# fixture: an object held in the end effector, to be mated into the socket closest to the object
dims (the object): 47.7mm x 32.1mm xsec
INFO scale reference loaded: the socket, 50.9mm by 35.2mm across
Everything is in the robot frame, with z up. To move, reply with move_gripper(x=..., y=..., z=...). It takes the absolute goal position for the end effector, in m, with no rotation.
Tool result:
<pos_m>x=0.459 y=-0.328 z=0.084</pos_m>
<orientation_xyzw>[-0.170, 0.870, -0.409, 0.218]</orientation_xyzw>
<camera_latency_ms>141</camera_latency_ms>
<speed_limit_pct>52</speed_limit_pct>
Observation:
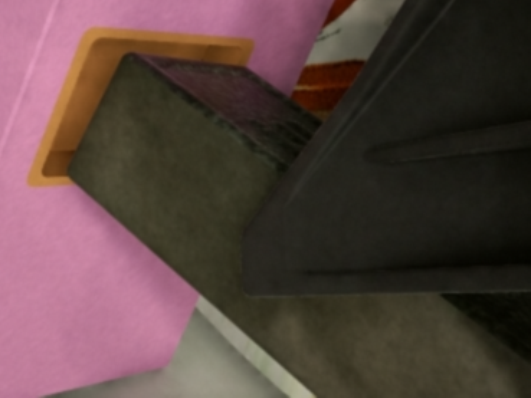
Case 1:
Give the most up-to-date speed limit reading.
52%

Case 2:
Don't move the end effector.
move_gripper(x=0.459, y=-0.328, z=0.084)
